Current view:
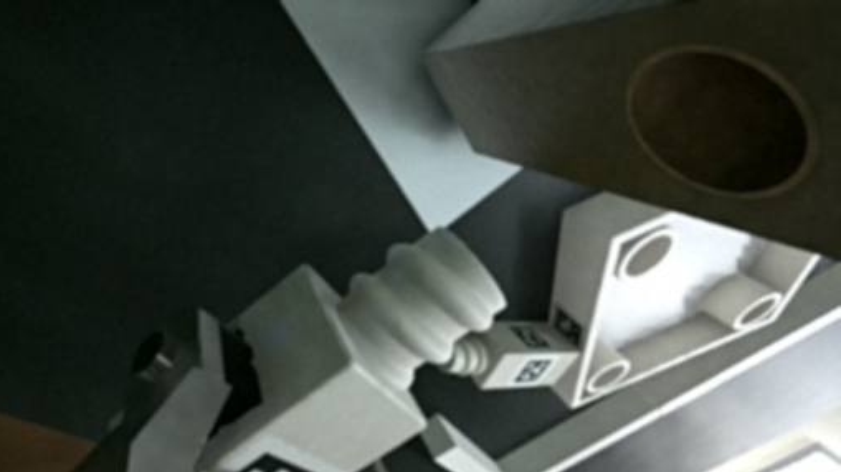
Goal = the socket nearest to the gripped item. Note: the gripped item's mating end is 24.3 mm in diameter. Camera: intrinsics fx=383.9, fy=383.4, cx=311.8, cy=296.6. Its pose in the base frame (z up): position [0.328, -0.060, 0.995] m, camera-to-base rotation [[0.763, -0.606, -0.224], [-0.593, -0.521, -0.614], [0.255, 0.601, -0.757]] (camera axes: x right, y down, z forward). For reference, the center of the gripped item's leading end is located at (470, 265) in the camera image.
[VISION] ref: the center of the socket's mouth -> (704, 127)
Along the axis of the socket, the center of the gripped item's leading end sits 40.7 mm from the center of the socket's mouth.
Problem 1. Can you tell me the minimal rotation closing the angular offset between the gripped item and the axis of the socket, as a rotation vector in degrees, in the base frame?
[0, -1, 1]
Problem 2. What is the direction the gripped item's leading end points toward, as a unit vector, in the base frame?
[1.00, -0.02, -0.01]
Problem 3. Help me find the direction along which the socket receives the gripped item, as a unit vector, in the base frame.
[1.00, 0.00, 0.00]
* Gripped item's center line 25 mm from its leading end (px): (366, 340)
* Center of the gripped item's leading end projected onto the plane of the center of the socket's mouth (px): (675, 115)
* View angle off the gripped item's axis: 81 degrees
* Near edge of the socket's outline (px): (775, 81)
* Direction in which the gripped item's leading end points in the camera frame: [0.77, -0.60, -0.20]
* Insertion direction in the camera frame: [0.76, -0.61, -0.22]
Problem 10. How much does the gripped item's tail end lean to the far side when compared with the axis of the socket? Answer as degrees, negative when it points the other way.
-1
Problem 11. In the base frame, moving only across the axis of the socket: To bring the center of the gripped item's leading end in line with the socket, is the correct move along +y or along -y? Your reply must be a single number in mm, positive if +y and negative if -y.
-0.9
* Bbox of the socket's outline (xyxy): [631, 51, 807, 192]
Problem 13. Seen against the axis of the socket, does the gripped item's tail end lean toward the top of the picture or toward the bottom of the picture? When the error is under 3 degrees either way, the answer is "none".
none
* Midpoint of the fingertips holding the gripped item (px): (265, 384)
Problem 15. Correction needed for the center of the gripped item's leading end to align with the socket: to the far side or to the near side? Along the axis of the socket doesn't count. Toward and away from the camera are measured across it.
Near side
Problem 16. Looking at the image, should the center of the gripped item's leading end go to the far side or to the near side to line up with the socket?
Near side
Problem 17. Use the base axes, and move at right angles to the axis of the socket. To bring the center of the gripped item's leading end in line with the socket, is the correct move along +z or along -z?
+z
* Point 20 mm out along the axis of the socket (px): (590, 208)
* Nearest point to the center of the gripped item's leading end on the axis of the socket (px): (486, 282)
